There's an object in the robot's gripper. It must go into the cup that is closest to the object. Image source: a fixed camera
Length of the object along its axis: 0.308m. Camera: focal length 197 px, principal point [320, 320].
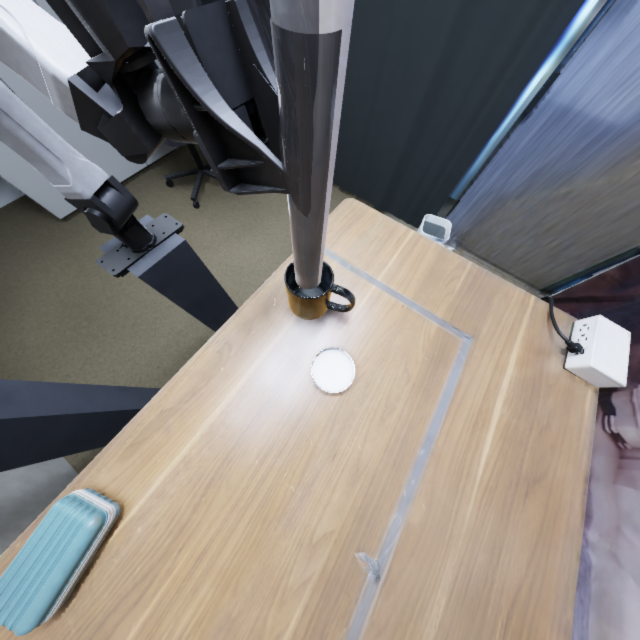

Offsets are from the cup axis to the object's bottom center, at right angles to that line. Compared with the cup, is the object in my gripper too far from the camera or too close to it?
It's too close to the camera.

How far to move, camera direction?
6.5 mm away from the camera.

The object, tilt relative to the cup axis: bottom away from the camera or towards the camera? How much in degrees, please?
0°

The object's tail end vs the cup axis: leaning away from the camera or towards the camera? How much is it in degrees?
0°

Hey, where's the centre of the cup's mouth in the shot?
[309, 276]

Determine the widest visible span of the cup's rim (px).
47

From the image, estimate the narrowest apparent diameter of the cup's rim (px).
39

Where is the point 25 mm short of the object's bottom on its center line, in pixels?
[308, 270]

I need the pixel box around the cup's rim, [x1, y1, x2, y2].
[286, 257, 332, 296]

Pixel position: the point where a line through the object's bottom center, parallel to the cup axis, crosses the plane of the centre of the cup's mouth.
[308, 279]

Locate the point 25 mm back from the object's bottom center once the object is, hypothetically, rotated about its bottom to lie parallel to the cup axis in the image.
[308, 270]
